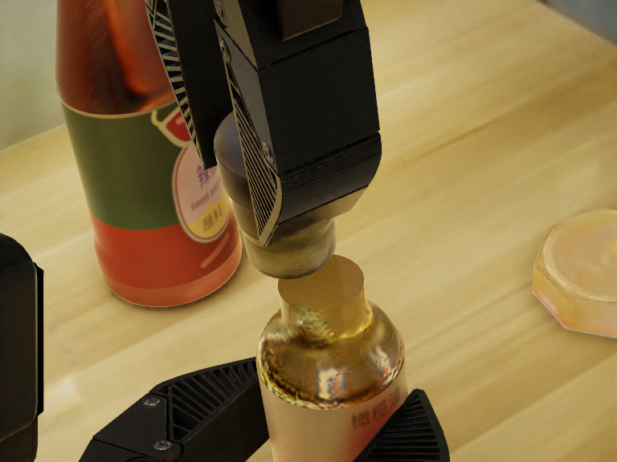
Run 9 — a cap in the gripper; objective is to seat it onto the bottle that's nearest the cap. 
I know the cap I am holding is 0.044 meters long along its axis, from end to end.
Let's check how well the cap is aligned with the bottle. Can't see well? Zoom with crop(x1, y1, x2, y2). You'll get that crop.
crop(160, 100, 400, 340)
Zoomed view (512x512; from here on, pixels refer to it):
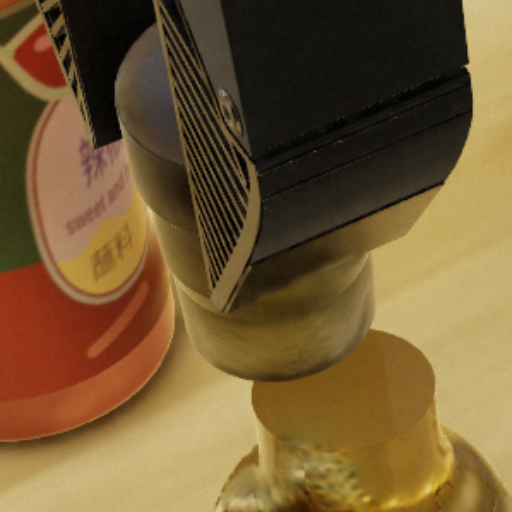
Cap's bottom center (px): (281, 309)
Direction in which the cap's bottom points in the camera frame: [0.11, 0.67, 0.73]
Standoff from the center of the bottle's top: 0.50 cm
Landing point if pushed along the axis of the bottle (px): (285, 336)
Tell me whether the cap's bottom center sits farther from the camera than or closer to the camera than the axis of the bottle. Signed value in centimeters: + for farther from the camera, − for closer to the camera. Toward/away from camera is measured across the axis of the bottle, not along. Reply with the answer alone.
+1.22
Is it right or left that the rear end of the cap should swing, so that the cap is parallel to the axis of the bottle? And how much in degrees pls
Right, 1.0 degrees
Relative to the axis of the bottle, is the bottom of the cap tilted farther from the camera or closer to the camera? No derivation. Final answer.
Farther
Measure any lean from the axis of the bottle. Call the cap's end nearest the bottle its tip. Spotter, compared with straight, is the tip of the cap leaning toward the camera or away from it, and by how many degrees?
Away from the camera, 7.6°
